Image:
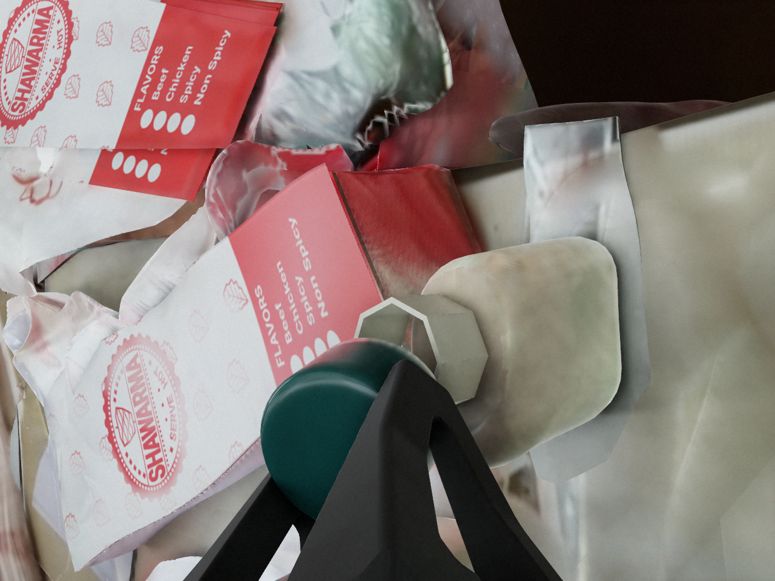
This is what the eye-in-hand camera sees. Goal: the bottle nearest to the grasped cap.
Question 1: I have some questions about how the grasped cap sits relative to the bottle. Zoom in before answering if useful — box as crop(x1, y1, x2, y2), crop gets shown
crop(190, 201, 570, 581)
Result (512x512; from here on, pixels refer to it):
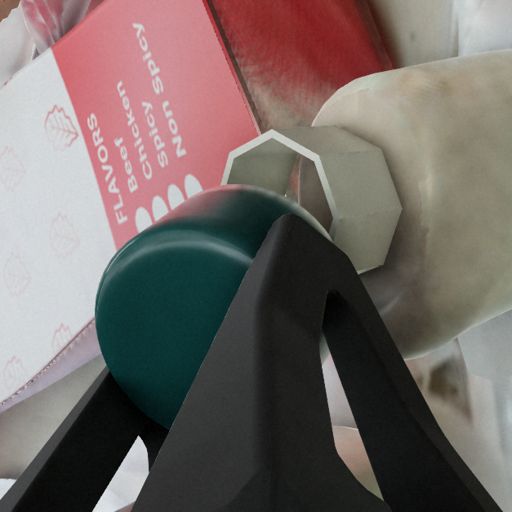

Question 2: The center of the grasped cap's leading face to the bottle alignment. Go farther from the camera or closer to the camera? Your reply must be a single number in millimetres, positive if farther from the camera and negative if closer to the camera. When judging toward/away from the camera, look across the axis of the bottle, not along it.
1.4

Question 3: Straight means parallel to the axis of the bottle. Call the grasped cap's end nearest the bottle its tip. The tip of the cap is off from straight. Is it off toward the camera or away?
away

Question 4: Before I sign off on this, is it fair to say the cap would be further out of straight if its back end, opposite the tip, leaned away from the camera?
No

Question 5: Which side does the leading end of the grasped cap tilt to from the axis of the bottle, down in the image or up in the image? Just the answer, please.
up

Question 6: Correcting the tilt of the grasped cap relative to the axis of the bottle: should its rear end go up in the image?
yes
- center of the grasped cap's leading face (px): (247, 285)
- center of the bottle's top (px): (273, 213)
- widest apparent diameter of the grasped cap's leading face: 211 px
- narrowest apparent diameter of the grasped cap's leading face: 182 px
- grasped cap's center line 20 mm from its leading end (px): (200, 333)
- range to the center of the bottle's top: 18.7 cm
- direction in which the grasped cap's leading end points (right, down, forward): [0.34, -0.22, 0.91]
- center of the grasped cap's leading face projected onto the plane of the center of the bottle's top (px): (290, 275)
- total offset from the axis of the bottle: 11.5 mm
